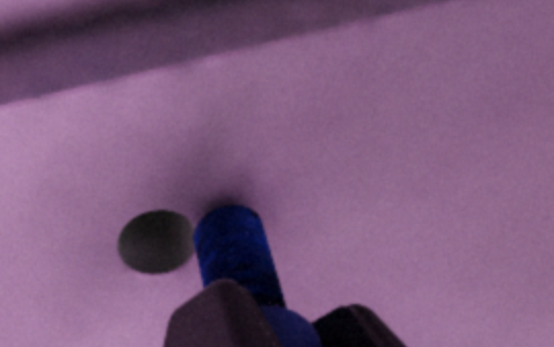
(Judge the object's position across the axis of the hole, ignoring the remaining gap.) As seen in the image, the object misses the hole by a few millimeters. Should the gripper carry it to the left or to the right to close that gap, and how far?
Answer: To the left, 8 mm

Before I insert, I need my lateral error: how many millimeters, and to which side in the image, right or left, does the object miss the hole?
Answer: 8 mm, right
